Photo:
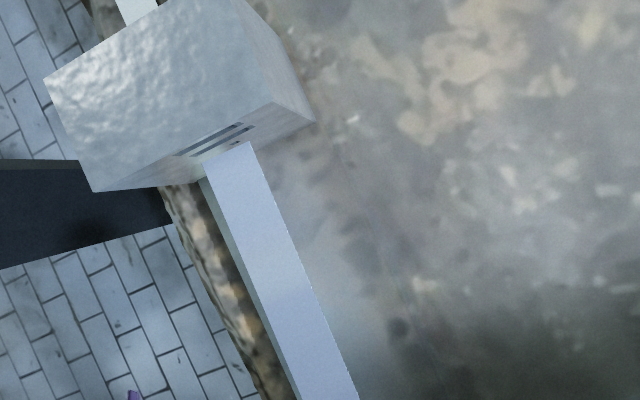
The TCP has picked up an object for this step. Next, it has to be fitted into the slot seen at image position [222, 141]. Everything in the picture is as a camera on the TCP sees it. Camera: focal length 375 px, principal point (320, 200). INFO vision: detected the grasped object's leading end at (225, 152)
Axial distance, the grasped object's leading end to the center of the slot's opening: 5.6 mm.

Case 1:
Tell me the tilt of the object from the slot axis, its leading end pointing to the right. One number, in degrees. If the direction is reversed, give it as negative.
1
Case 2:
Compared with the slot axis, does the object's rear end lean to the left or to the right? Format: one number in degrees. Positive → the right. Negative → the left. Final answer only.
-1
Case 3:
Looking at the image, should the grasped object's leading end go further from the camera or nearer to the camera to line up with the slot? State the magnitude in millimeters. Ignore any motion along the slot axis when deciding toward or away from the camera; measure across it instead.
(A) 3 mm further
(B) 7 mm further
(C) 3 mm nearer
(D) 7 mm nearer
B
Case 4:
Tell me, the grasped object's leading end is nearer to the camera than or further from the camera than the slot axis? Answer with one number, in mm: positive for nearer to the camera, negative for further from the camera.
7
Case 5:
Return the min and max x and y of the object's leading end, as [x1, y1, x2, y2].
[201, 141, 249, 163]
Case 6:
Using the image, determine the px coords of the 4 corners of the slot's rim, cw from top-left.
(193, 154), (245, 127), (250, 128), (200, 154)
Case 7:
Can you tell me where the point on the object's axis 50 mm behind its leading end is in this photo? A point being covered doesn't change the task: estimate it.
(278, 277)
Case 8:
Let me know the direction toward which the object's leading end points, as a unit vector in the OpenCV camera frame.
[-0.39, -0.92, 0.00]
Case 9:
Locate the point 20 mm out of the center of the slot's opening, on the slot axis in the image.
(243, 189)
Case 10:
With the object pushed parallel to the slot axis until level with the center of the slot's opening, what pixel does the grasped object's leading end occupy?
(218, 138)
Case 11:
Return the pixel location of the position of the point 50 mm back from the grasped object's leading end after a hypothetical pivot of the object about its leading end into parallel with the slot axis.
(280, 277)
